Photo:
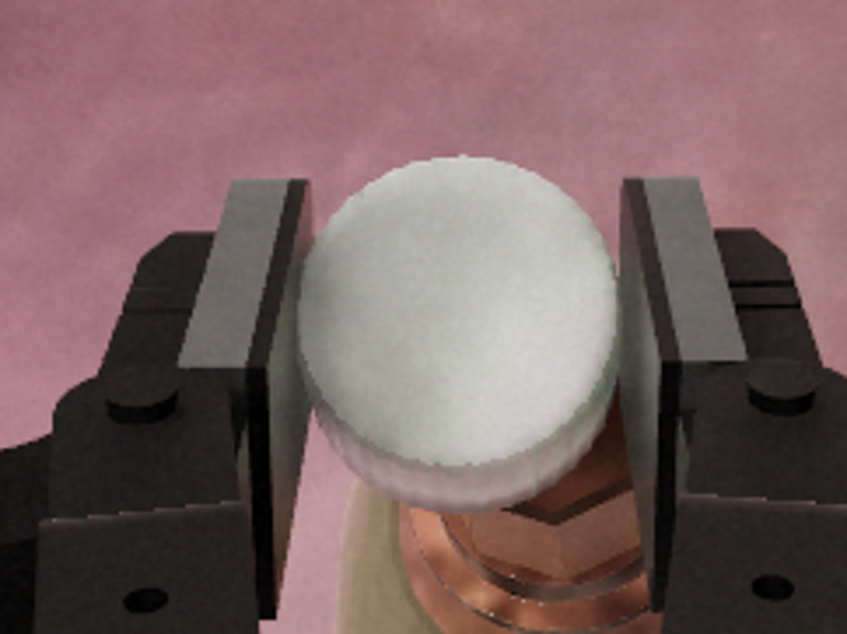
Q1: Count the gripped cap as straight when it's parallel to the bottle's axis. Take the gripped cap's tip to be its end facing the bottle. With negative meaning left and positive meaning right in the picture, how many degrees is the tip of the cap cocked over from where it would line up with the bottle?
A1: -3°

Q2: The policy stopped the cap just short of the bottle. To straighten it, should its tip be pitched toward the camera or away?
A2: Its tip should be pitched toward the camera.

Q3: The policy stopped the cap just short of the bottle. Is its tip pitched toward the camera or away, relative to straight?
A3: Its tip is pitched away from the camera.

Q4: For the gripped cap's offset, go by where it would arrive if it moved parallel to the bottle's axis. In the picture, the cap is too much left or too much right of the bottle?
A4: Too much left

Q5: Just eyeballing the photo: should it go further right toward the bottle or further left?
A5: It should go further right.

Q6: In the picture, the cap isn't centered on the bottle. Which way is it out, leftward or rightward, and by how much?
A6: Leftward, 6.9 mm
